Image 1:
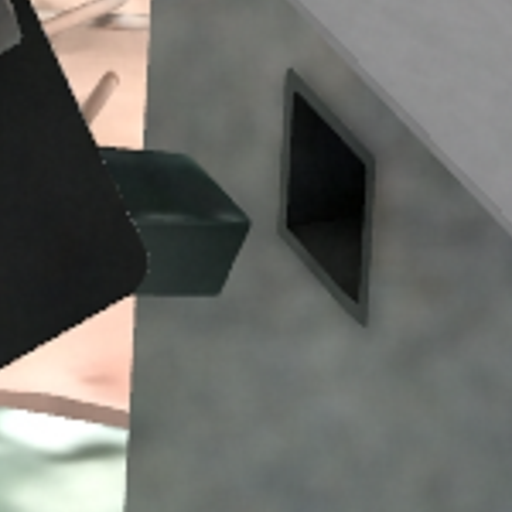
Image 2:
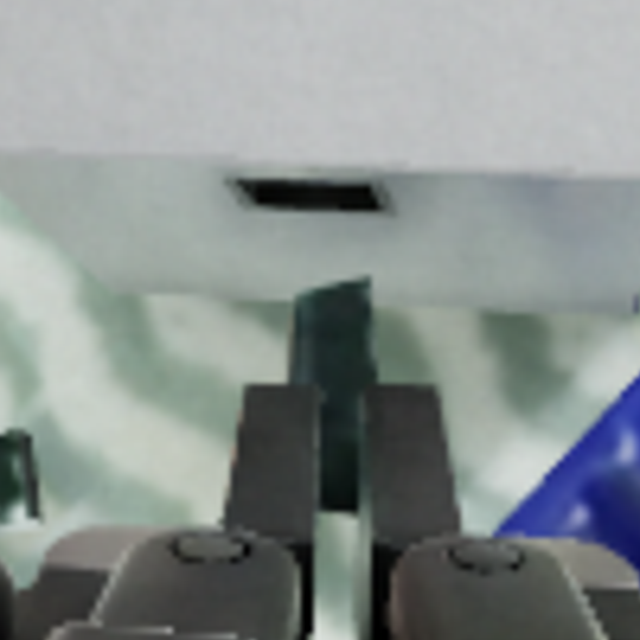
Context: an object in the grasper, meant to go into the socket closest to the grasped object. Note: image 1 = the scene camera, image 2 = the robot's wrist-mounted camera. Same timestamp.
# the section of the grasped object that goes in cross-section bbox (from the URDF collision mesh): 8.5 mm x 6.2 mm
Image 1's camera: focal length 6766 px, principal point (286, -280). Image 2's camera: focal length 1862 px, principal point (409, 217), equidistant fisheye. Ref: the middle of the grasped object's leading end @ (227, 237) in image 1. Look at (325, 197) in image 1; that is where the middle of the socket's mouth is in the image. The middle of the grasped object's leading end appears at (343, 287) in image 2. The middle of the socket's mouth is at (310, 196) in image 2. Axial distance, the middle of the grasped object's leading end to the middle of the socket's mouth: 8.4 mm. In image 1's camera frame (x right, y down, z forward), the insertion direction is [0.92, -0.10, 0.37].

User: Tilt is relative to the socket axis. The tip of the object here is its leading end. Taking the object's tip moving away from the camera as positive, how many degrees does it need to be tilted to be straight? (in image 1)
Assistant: -8°
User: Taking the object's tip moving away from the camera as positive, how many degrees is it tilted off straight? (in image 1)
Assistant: 8°
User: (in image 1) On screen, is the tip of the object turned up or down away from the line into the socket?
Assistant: down
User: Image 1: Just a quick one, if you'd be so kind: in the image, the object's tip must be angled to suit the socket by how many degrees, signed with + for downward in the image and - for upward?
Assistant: -12°
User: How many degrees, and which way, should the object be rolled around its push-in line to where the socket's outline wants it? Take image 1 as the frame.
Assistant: 15° counterclockwise.
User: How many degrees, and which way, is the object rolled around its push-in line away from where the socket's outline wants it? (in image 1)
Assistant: 15° clockwise.
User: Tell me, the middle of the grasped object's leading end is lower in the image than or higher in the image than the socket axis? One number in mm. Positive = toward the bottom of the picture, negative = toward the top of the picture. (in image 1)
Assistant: 2
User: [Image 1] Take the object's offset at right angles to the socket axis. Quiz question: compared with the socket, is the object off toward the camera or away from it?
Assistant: Toward it
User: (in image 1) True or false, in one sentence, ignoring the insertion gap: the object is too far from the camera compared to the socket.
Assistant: False, it is not too far from the camera.
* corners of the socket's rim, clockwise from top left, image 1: (293, 86), (368, 167), (358, 309), (284, 226)
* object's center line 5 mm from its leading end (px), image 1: (157, 230)
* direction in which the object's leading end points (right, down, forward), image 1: [0.87, 0.12, 0.47]
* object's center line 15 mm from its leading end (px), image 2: (331, 441)
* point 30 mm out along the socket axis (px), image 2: (287, 522)
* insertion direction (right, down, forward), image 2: [0.06, -0.97, 0.23]
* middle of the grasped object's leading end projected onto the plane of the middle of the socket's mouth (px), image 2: (349, 197)
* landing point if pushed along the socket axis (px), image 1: (347, 221)
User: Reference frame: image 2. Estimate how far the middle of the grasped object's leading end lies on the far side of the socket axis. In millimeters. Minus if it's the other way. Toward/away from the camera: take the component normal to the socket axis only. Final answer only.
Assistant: -1
